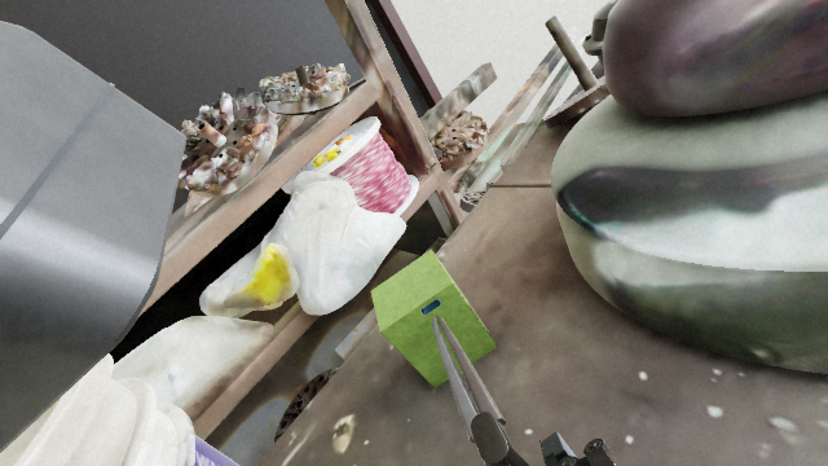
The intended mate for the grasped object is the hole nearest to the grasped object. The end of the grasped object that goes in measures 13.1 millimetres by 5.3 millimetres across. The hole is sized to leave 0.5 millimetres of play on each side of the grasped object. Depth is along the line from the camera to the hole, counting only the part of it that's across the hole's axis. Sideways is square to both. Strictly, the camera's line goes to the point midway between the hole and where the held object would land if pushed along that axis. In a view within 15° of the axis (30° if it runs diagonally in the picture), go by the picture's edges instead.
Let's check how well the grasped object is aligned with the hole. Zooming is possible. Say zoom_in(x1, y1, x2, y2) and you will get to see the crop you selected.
zoom_in(370, 250, 500, 380)
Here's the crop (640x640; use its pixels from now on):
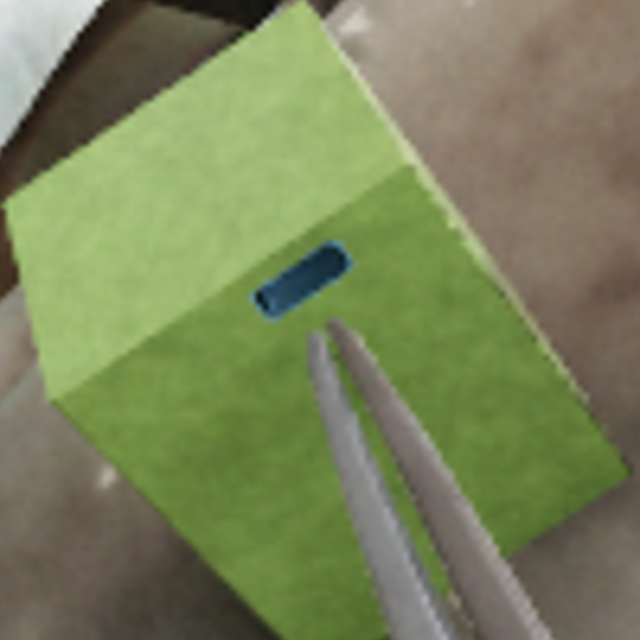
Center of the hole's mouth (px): (302, 280)
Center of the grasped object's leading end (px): (323, 331)
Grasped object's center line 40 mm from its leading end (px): (429, 555)
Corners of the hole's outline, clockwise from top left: (250, 294), (332, 239), (353, 266), (272, 321)
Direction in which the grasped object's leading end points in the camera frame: [-0.26, -0.46, 0.85]
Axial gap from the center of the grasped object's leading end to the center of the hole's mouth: 9 mm
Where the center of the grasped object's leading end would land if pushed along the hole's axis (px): (305, 291)

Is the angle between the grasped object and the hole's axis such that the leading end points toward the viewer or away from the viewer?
Toward

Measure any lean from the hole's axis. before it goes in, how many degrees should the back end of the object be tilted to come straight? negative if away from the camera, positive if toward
+4°

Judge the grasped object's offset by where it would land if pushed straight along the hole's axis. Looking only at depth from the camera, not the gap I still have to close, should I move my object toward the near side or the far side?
Toward the near side.
